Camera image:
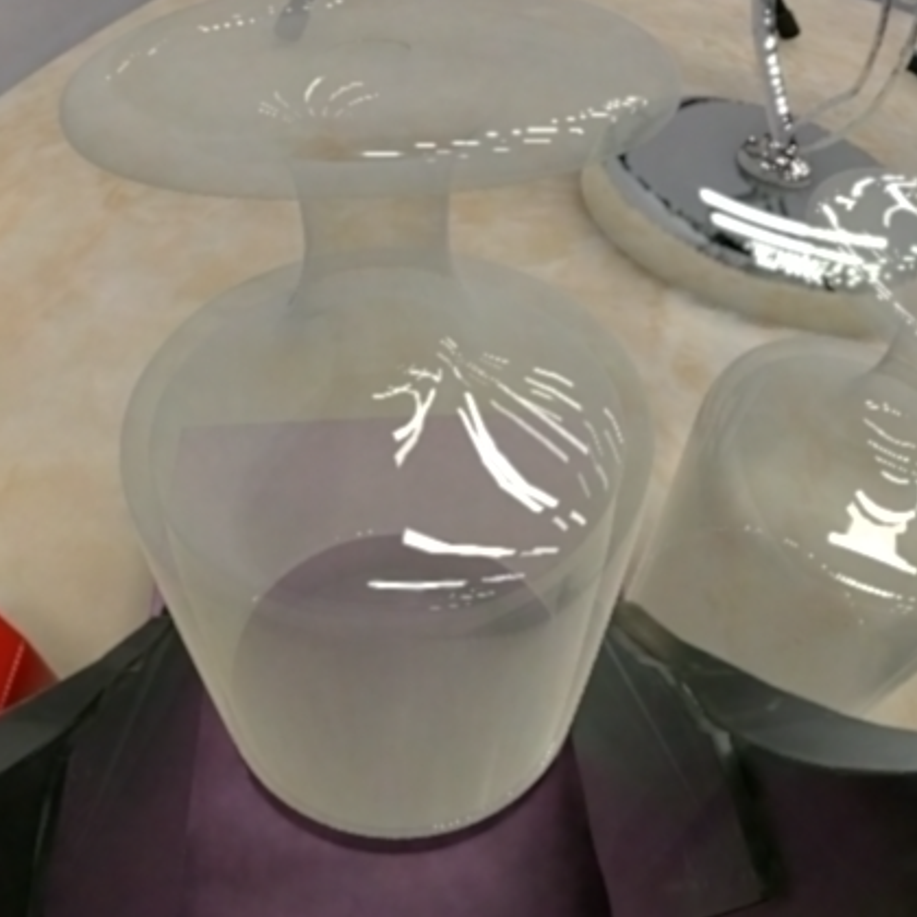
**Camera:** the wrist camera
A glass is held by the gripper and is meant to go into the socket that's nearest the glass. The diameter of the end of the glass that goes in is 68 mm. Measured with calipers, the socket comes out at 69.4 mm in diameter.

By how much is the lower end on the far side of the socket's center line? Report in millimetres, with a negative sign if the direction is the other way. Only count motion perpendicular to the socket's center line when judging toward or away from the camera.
0.7
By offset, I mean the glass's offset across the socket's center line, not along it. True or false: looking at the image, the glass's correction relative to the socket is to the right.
False
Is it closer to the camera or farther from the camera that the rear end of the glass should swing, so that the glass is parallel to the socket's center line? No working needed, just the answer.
closer
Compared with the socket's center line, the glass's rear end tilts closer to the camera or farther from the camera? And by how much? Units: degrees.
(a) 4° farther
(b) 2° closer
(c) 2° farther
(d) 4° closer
a
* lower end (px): [398, 666]
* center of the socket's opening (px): [396, 680]
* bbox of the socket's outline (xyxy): [222, 534, 571, 854]
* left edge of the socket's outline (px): [222, 690]
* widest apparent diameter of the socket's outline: 350 px
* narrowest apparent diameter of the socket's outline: 319 px
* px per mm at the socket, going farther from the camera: 4.6
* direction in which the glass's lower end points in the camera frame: [0.02, 0.64, 0.77]
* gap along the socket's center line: 4.9 mm
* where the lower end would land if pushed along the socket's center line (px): [399, 677]
